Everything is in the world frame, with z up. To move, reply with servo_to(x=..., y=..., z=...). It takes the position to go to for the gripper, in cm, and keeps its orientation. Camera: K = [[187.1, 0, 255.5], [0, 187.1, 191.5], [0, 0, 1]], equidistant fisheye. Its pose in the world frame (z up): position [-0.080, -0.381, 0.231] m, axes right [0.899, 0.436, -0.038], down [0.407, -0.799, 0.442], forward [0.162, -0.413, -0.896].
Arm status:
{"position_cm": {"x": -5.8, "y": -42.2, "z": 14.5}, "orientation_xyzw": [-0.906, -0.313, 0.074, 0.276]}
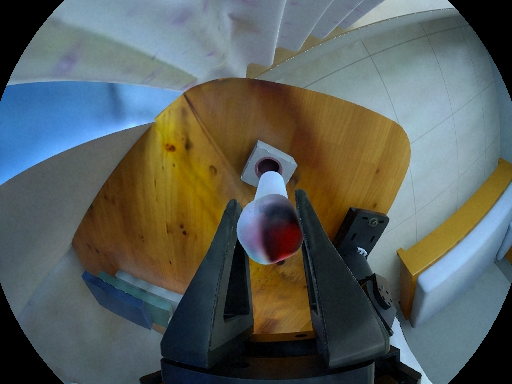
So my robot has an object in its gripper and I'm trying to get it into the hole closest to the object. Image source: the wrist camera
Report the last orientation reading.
[-0.906, -0.313, 0.074, 0.276]
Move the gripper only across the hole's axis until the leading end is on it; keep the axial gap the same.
servo_to(x=-6.3, y=-41.9, z=14.5)
